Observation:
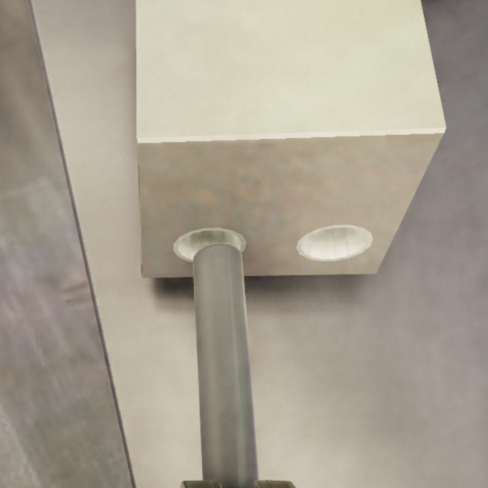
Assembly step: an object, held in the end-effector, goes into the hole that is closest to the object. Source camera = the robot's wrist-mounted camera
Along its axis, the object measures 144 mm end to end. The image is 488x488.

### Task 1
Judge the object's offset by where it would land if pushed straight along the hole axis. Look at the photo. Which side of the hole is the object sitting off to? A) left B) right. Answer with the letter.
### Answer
B
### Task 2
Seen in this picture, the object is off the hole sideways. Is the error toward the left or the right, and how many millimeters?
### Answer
Toward the right, 1.7 mm
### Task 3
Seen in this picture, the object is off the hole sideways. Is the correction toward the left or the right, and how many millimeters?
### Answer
Toward the left, 1.7 mm
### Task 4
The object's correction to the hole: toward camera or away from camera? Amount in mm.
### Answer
Toward camera, 1.6 mm.
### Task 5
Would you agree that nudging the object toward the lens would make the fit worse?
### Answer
No
